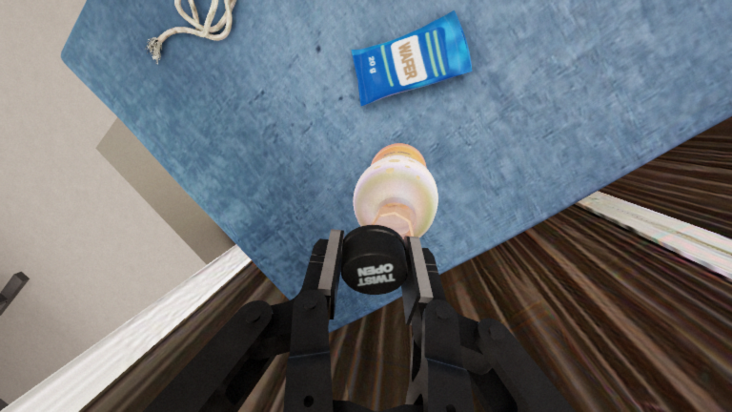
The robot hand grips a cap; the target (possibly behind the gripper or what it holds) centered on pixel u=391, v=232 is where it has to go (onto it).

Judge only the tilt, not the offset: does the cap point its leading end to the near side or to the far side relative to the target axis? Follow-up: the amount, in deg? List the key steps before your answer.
Leading end at (373,248)
10 mm back along its center line: (373,264)
If it were straight, that would be at (370,258)
The difference has a component of 5.2 px to the far side
At about 1.81 px/mm, that's 5.2 / 1.81 = 2.9 mm
Its tail end leans asin(2.9 / 10) = 17° that way, so its leading end points to the near side
So: Near side, 17 degrees
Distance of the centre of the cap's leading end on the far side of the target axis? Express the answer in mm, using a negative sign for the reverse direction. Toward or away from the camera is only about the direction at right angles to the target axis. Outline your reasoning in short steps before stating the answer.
Leading end at (373,248), target at (391,232)
Gap along the axis ≈ 25.2 mm
Pushed straight on, it lands at (378,229)
Its miss has a component of 0.9 px to the near side
Scale that way ≈ 1.5 px/mm
Offset = 0.9 / 1.5 = 0.6 mm
So: -0.6
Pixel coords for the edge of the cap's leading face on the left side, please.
(341,245)
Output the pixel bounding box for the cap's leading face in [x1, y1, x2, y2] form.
[341, 224, 405, 269]
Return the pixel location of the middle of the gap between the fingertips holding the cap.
(372,253)
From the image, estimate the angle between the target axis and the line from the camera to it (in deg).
25 degrees
